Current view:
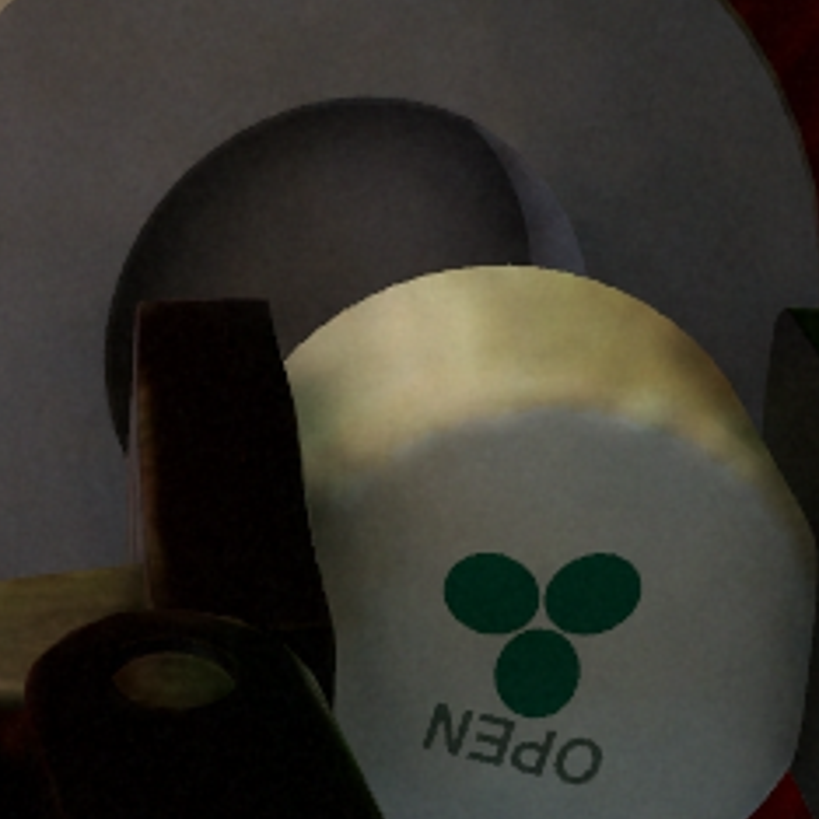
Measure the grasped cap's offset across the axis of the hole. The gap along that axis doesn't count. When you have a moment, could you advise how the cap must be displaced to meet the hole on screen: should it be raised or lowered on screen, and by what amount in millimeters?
Raised, 3 mm
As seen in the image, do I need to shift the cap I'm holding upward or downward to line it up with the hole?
upward
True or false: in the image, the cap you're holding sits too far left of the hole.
False
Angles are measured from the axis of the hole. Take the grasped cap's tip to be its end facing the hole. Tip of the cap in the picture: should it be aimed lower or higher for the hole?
lower
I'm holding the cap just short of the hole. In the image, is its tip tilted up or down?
Up
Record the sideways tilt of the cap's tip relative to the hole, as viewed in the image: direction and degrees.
Right, 11°
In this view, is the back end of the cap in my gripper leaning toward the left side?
Yes
